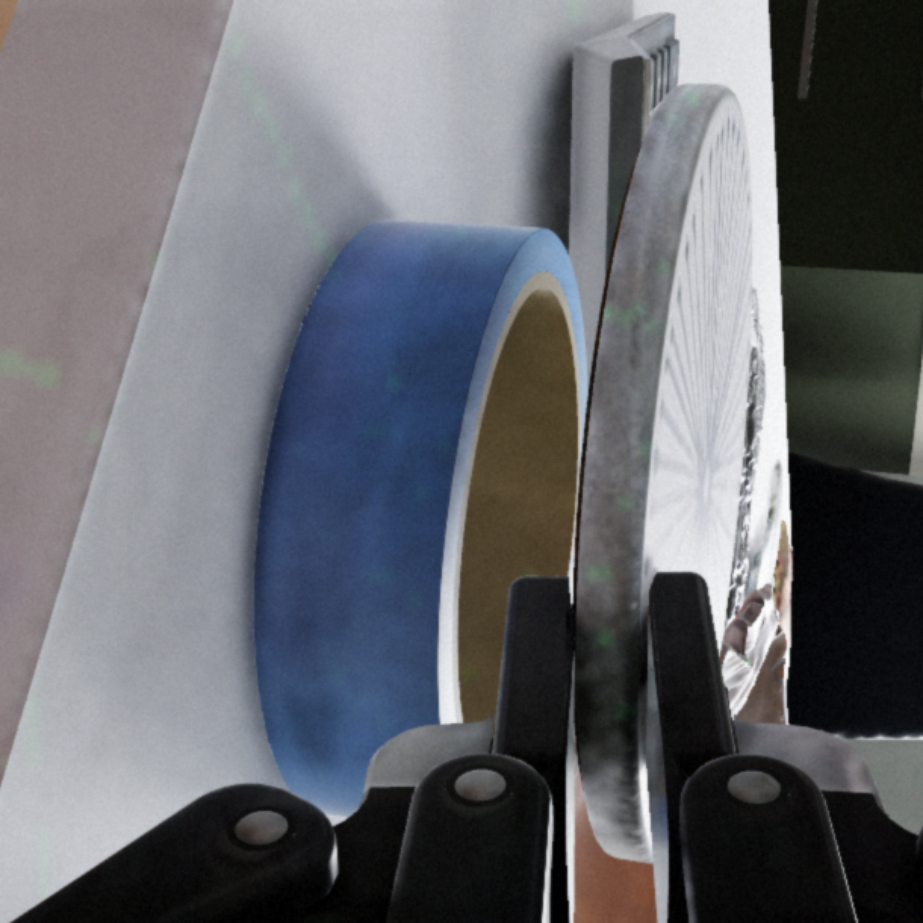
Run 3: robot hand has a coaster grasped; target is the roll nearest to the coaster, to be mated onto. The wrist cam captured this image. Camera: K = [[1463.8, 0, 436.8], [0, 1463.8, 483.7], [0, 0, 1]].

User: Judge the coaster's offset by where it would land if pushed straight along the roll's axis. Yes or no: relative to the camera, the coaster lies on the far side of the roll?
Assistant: No

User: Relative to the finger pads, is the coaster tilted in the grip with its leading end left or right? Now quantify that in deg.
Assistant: 77.2° left

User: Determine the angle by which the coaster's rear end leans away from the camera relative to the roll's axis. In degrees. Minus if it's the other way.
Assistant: -0.4

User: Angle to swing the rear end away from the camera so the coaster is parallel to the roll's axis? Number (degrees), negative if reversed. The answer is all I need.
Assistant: 0.4

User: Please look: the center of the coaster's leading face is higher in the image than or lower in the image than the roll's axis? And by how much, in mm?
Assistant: 10.8 mm higher

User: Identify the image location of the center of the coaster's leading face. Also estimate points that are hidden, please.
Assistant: [649, 472]

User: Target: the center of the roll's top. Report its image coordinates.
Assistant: [526, 533]

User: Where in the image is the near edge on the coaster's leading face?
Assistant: [575, 452]

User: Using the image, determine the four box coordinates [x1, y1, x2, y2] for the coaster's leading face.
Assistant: [565, 87, 704, 850]

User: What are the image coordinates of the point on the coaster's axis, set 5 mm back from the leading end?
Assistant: [686, 476]

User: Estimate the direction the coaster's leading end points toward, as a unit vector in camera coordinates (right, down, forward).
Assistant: [-0.95, -0.09, 0.29]

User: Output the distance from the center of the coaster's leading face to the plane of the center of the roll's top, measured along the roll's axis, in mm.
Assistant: 22.6

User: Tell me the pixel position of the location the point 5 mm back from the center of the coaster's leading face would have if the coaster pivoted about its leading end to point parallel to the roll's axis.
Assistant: [686, 476]

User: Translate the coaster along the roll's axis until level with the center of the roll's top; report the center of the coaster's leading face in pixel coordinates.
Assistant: [490, 457]
